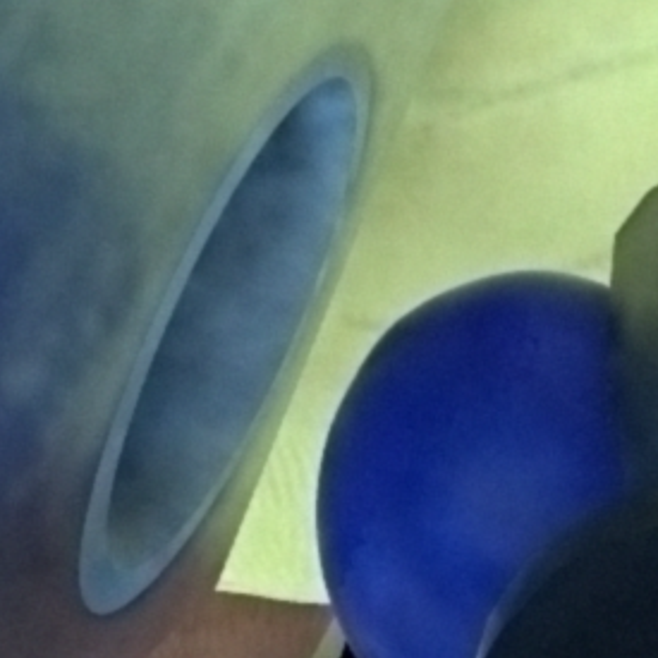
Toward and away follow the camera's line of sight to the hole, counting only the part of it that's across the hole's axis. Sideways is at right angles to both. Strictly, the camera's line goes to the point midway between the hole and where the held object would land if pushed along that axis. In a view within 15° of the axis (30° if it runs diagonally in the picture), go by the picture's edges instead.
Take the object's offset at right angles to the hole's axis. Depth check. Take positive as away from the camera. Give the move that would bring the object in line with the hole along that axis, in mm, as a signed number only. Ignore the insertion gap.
-8

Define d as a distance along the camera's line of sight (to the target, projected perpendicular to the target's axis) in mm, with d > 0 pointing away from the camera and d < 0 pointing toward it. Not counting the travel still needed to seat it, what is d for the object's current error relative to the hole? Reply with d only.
8

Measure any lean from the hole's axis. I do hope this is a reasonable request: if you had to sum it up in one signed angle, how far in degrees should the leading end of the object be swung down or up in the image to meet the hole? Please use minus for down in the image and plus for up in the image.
-13.1°

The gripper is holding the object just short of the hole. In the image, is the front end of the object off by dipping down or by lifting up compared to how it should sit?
up

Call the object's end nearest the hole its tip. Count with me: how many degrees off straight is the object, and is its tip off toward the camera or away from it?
20.8 degrees, toward the camera.

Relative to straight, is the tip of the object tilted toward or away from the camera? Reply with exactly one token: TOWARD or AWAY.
TOWARD

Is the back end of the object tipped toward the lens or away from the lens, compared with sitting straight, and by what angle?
Away from the lens, 20.8°
